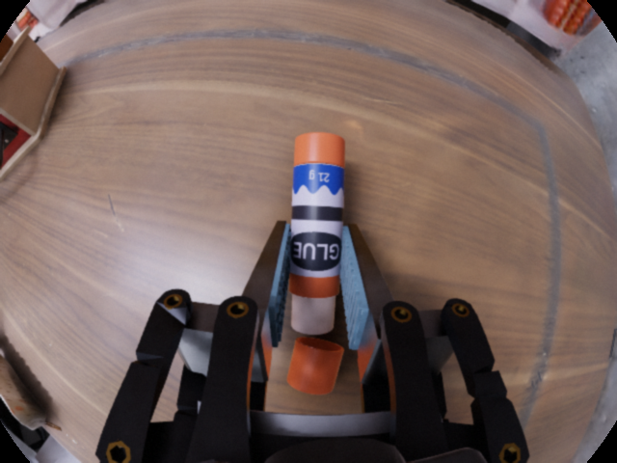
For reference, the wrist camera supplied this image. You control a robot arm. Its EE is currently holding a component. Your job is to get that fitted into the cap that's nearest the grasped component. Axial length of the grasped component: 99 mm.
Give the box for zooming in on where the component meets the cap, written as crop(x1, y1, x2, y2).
crop(180, 150, 440, 410)
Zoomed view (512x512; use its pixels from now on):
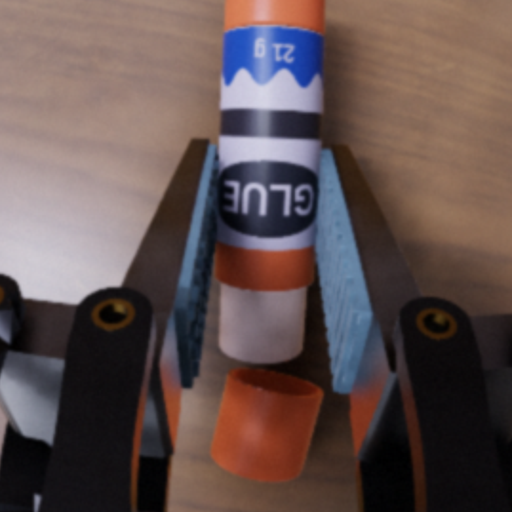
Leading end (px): [260, 345]
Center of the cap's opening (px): [275, 382]
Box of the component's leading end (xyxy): [219, 330, 302, 363]
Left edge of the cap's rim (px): [233, 372]
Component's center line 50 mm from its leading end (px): [269, 164]
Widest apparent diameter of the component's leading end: 83 px
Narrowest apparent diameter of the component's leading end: 34 px
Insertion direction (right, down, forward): [-0.22, 0.95, -0.20]
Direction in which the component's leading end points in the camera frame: [-0.04, 1.00, 0.05]
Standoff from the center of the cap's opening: 8 mm
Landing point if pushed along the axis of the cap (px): [254, 373]
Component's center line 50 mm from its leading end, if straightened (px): [299, 171]
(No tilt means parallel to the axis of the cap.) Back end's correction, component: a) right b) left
a
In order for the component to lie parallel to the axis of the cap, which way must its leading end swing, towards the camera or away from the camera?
Towards
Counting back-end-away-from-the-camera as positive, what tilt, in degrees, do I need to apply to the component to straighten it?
16 degrees
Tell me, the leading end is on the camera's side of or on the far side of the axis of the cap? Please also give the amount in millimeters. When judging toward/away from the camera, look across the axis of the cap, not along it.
Hard to tell from this view: somewhere between 2 mm to the far side and 12 mm to the far side. A closer look or another angle would help.
